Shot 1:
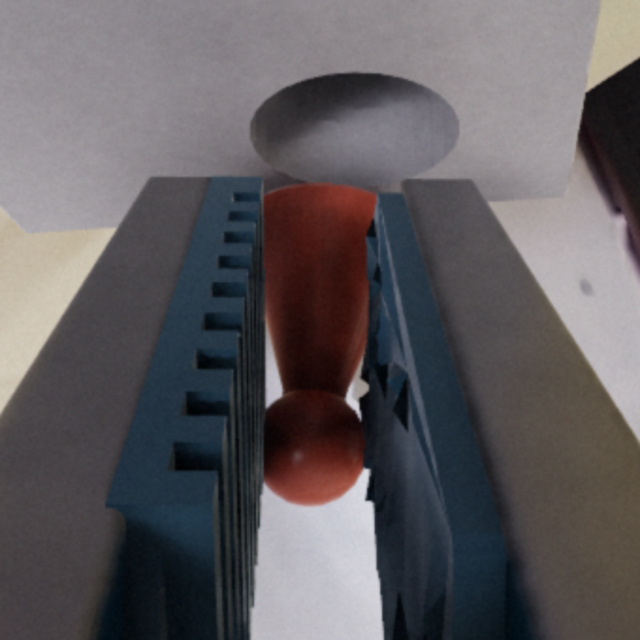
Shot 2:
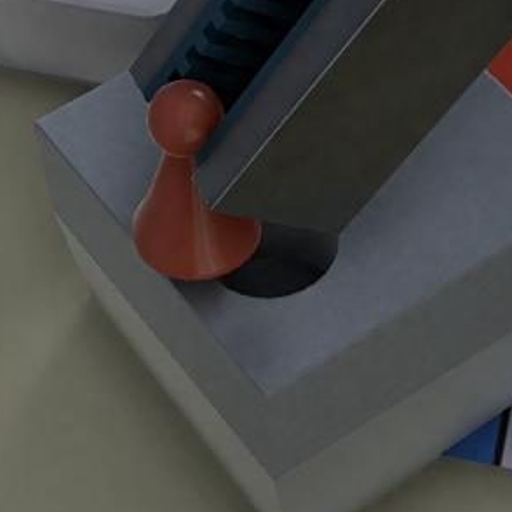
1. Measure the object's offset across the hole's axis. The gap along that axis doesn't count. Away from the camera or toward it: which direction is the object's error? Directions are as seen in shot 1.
Away from the camera.
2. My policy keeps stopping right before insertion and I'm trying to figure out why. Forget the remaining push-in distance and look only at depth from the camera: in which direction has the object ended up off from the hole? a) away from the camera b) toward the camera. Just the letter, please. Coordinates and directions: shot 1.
a
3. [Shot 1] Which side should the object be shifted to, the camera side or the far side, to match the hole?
The camera side, 9.1 mm.
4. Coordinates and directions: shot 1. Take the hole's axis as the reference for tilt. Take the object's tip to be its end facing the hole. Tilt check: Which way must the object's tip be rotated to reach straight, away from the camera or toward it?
The tip must be rotated 3° toward the camera.
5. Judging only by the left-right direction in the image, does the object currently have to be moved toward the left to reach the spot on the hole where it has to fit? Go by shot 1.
No
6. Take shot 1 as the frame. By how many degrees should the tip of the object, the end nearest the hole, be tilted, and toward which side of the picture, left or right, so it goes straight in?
4° to the left
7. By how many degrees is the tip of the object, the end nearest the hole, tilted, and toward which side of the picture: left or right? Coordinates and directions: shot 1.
4° to the right
